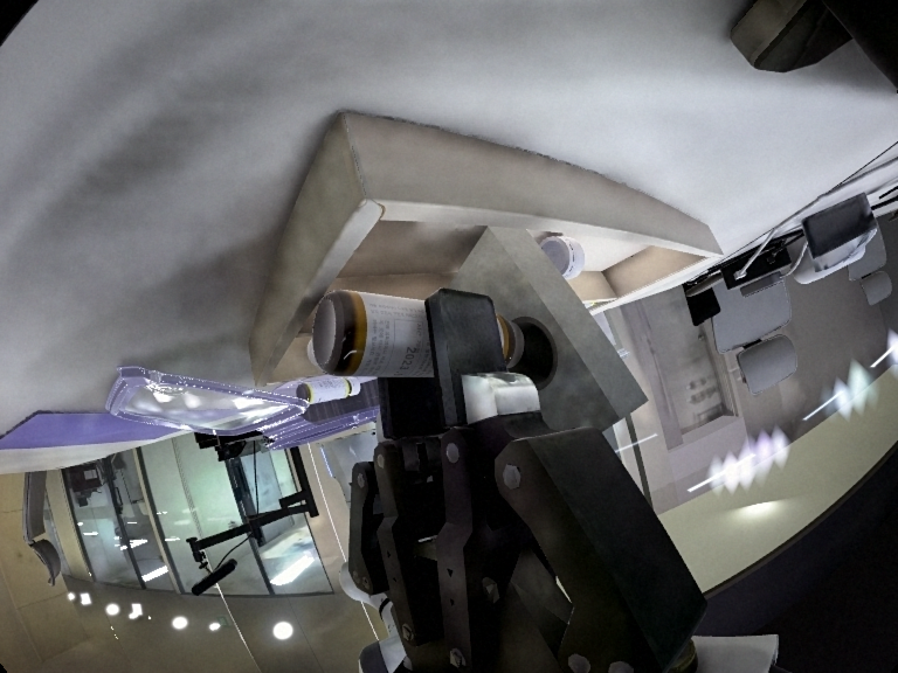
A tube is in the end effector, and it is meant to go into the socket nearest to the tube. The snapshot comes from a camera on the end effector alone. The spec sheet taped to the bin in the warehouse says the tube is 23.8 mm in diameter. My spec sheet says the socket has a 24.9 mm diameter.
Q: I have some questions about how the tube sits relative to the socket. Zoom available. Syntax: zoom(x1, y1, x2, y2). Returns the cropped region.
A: zoom(300, 200, 640, 540)
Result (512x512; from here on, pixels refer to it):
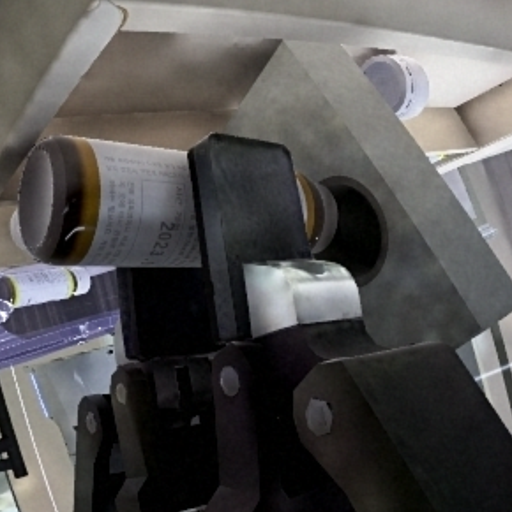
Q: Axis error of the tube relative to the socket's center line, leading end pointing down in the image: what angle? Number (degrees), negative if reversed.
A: 11
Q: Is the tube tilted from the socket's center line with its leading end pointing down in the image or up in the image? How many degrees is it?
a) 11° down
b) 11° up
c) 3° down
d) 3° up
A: a
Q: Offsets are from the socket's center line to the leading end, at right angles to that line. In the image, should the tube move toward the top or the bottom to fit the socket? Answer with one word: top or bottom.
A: bottom
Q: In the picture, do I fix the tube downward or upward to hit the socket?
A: Fix it downward in the picture.
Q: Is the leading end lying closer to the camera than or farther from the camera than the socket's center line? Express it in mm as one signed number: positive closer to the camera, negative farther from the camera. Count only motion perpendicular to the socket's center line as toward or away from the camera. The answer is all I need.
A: -4.2
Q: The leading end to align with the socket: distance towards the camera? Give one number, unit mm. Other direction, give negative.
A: 4.2
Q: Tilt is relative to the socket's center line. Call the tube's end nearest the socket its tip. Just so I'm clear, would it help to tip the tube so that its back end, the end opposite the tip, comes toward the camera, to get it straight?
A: No
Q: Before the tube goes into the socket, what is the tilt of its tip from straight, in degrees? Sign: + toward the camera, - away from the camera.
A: -2°
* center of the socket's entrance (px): (341, 233)
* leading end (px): (310, 218)
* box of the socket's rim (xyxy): [305, 184, 381, 281]
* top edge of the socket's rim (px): (330, 185)
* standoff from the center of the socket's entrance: 5.4 mm
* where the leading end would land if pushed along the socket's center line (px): (324, 215)
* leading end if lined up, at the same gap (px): (327, 236)
